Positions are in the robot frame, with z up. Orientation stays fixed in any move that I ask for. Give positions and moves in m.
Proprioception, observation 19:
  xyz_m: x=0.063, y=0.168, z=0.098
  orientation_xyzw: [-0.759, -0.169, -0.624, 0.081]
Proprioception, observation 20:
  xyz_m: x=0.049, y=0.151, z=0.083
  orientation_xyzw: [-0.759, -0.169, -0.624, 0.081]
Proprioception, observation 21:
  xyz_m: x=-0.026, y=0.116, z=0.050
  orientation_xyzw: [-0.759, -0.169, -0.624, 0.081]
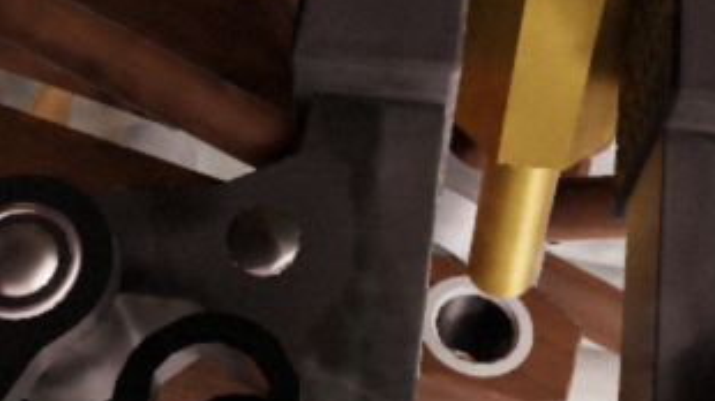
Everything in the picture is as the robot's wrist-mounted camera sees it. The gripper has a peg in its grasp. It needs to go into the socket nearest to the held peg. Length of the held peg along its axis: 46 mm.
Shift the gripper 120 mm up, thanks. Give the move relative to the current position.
x=0.000, y=0.000, z=0.120
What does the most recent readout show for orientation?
[-0.759, -0.169, -0.624, 0.081]
